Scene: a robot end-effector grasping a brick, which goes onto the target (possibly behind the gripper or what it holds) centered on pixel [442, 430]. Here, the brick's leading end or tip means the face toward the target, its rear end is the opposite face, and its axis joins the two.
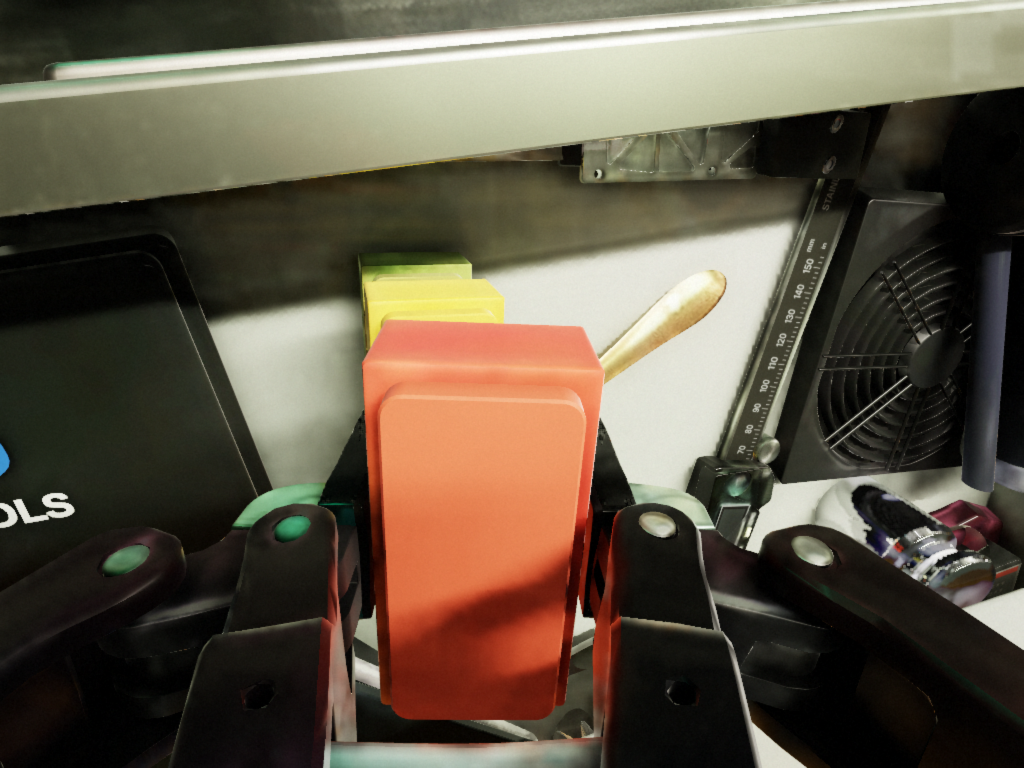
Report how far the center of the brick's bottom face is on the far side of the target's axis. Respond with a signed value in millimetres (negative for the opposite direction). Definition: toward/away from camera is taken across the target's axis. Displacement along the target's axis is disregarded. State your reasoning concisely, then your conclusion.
Leading end at (480, 489), target at (442, 430)
Gap along the axis ≈ 38.6 mm
Pushed straight on, it lands at (445, 401)
Its miss has a component of 26.4 px towards the camera
Scale that way ≈ 3.65 px/mm
Offset = 26.4 / 3.65 = 7.2 mm
Answer: -7.2

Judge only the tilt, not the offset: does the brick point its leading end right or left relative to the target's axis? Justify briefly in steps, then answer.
Leading end at (480, 489)
20 mm back along its center line: (477, 564)
If it were straight, that would be at (508, 562)
The difference has a component of 30.4 px left
At about 6.7 px/mm, that's 30.4 / 6.7 = 4.5 mm
Its rear end leans asin(4.5 / 20) = 13° that way, so its leading end points right
Answer: right

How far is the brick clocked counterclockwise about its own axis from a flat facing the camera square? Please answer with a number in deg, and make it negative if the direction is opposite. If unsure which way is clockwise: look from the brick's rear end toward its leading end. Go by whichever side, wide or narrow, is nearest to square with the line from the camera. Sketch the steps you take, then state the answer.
Across its leading end, its midline runs from (391, 487) to (567, 492)
Square to the camera, that would run from (391, 487) to (567, 492)
So it's rolled about 0°
Answer: 0

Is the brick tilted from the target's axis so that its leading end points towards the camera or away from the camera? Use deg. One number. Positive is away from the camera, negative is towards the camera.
4

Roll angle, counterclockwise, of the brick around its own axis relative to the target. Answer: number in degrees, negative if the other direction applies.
0

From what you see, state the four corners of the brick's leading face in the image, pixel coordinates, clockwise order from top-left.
(384, 318), (584, 325), (554, 623), (396, 621)

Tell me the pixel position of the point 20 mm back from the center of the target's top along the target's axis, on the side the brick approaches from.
(457, 473)

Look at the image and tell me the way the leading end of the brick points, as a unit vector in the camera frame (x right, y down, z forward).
[-0.03, -0.40, 0.92]

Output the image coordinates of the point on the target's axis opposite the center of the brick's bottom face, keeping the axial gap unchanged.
(476, 525)
